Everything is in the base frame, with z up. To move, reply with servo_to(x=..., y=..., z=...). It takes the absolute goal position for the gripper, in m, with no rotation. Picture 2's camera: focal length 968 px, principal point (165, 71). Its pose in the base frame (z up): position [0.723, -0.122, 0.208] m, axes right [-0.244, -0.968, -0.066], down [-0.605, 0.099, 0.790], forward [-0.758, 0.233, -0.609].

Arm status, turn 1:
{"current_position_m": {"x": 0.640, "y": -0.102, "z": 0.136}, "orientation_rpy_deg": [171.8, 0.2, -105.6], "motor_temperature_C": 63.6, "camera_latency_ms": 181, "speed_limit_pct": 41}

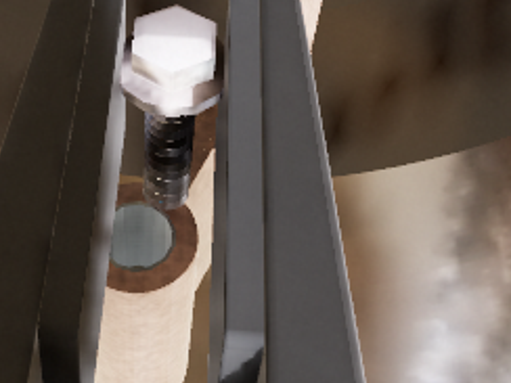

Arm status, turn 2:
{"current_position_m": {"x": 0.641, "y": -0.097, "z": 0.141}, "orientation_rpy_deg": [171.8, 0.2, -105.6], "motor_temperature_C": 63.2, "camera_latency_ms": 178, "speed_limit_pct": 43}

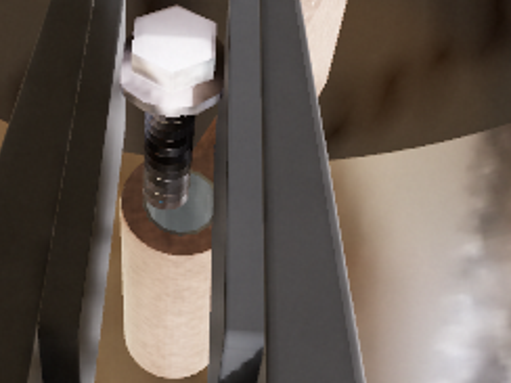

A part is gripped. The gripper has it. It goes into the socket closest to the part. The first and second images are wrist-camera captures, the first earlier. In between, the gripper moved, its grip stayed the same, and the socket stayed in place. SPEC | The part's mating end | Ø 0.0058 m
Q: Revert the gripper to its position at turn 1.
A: servo_to(x=0.640, y=-0.102, z=0.136)
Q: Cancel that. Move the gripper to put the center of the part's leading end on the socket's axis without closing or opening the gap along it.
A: servo_to(x=0.640, y=-0.099, z=0.140)
